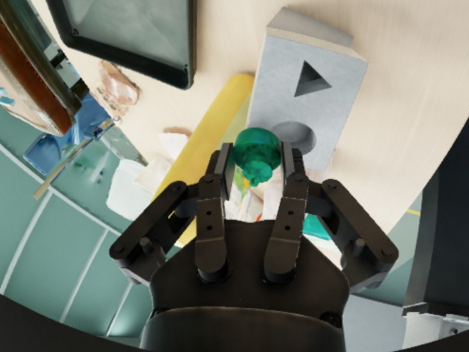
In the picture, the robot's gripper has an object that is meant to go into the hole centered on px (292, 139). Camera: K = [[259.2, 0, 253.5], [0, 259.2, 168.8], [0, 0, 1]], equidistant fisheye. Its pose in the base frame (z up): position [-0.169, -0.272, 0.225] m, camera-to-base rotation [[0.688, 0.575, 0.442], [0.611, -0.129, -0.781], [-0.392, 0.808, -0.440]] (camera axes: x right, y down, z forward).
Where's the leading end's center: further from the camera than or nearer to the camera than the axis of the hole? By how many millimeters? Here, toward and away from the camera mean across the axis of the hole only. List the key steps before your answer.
Leading end at (258, 144), hole at (292, 139)
Gap along the axis ≈ 8.8 mm
Pushed straight in, it lands at (258, 138)
Its miss has a component of 3.7 px nearer to the camera
Scale that way ≈ 1.06 px/mm
Offset = 3.7 / 1.06 = 3.5 mm
Answer: Nearer, 3.5 mm
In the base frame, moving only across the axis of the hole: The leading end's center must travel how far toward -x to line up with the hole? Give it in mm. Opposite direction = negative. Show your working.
Move to the right ≈ 27.0 mm, along [0.60, 0.69, -0.40]
Move further from the camera ≈ 3.5 mm, along [0.80, -0.52, 0.31]
x: 27.0 × 0.6 + 3.5 × 0.8 = 19.0 mm
Answer: -19.0
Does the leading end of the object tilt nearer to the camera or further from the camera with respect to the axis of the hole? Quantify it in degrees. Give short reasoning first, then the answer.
If it were straight, the object would be seen about 34° from end-on
It's seen about 29° from end-on
Its back end leans 34 - 29 = 5° nearer to the camera, so its leading end points further from the camera
Answer: Further, 5°
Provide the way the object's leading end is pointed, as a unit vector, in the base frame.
[0.05, -0.55, -0.83]
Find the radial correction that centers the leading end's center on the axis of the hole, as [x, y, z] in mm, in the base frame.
[19.1, 16.7, -9.8]
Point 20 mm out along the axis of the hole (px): (294, 154)
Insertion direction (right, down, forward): [0.03, -0.63, 0.78]
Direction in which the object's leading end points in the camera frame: [0.02, -0.57, 0.82]
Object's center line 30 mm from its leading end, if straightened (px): (257, 169)
